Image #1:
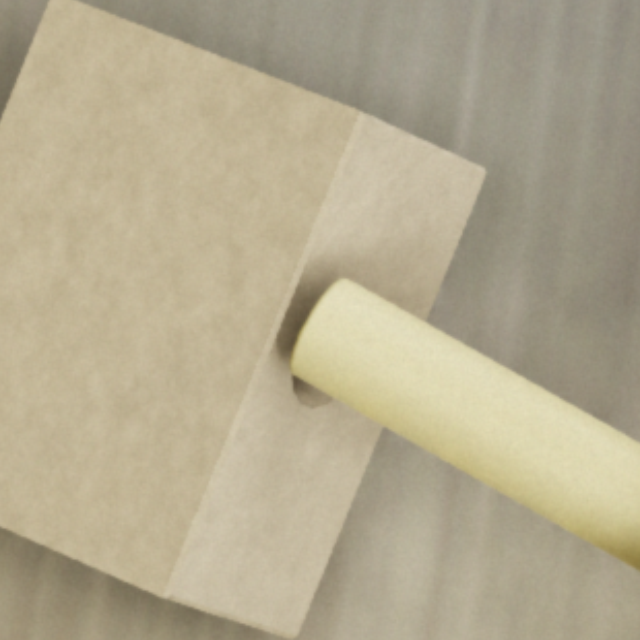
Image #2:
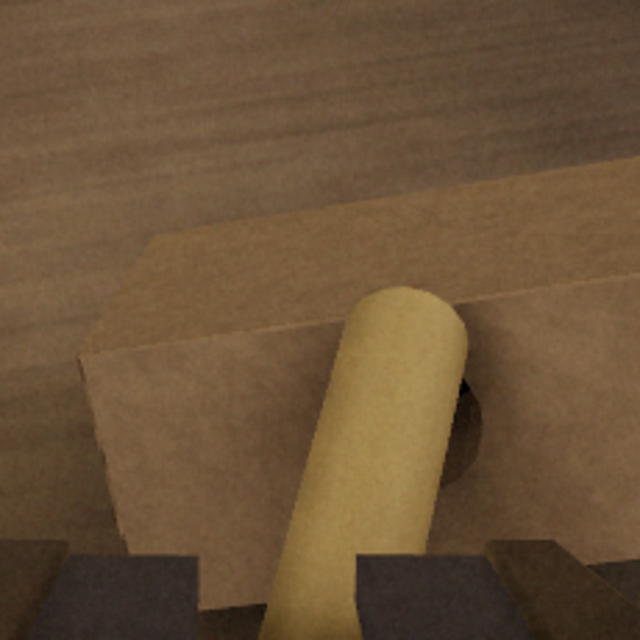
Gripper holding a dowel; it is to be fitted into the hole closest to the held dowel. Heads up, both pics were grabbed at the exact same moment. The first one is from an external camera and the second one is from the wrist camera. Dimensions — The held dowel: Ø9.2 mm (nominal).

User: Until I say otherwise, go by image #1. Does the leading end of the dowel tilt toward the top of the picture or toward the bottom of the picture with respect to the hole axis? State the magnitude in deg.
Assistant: Up, 7 degrees

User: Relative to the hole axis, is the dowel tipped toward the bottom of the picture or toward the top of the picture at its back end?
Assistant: Down
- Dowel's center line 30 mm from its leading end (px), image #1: (621, 496)
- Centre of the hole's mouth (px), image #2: (410, 427)

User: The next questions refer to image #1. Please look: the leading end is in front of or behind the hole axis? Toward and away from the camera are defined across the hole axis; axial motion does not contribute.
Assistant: In front
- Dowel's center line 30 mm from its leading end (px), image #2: (337, 619)
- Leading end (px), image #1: (316, 324)
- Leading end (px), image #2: (407, 335)
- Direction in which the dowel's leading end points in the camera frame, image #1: [-0.84, -0.49, 0.23]
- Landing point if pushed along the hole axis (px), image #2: (409, 324)
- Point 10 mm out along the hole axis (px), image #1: (425, 384)

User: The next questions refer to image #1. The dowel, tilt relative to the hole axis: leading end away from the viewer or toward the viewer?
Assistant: Toward
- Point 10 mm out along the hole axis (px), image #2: (399, 477)
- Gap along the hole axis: 2.6 mm
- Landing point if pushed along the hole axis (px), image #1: (292, 314)
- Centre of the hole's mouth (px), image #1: (331, 346)
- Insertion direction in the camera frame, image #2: [0.13, -0.51, 0.85]

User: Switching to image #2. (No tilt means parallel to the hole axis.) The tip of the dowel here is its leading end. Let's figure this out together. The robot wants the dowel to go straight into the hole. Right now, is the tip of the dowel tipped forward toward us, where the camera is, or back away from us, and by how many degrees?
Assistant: Forward toward us, 19 degrees.

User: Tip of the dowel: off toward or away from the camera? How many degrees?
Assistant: Toward, 19°
